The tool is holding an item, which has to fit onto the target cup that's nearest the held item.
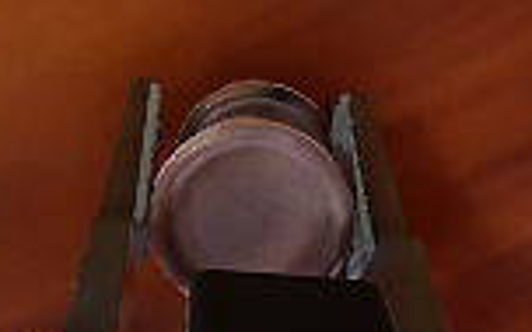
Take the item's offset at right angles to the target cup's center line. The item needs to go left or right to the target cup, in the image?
Right

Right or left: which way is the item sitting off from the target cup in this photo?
left
